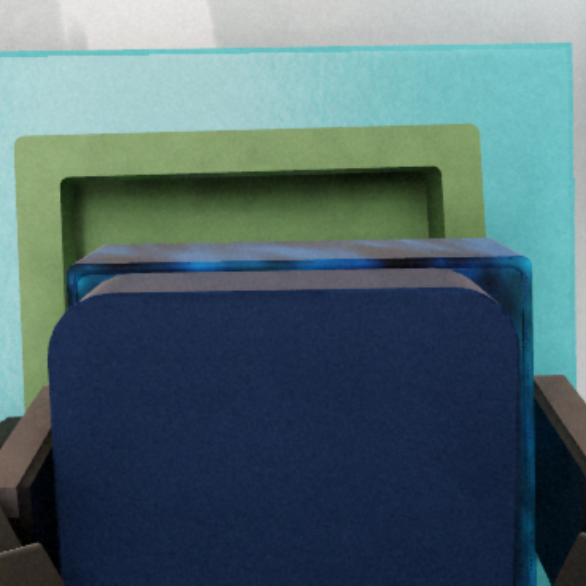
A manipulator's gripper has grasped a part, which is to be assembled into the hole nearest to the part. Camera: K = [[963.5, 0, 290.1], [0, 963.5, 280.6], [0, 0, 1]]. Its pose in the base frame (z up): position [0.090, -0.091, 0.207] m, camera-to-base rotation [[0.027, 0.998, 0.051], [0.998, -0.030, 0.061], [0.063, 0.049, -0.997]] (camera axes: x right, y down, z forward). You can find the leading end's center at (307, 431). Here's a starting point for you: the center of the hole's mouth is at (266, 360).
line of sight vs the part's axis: 18 deg
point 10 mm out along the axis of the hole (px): (268, 368)
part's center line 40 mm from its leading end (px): (312, 529)
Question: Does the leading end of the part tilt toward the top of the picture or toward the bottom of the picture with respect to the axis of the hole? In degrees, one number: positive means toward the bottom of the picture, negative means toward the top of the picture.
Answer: -6
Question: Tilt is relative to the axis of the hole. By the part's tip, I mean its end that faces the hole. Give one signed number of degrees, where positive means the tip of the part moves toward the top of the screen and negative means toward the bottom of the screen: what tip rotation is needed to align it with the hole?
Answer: -6
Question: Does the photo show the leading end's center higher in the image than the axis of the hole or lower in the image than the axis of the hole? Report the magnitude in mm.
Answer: lower, 10.2 mm
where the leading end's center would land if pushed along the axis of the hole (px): (301, 415)
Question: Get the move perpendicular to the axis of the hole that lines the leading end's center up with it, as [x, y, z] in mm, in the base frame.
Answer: [-10.4, -6.1, 0.0]
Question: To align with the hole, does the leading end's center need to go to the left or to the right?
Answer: left
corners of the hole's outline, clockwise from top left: (59, 174), (454, 165), (461, 536), (74, 555)
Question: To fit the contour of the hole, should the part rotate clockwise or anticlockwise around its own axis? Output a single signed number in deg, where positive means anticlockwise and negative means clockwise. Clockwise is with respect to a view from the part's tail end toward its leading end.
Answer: 1
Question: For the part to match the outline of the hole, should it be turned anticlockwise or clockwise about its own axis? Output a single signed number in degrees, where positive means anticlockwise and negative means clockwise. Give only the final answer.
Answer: 1
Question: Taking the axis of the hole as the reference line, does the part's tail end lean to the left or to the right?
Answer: left
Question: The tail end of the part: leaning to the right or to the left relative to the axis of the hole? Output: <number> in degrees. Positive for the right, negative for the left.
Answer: -4
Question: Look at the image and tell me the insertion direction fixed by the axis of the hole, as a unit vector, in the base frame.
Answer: [0.00, 0.00, -1.00]
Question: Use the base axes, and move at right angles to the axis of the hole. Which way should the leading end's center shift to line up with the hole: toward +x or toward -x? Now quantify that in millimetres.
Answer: -x, 10.4 mm
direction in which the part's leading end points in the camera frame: [0.00, -0.16, 0.99]
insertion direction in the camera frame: [-0.06, -0.05, 1.00]
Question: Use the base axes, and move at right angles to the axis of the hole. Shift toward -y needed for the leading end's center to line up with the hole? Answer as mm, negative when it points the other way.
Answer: 6.1
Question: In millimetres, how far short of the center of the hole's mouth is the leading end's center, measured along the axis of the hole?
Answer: Unclear when looking along the axis: probably 4 to 22 mm. A look from the side would help.
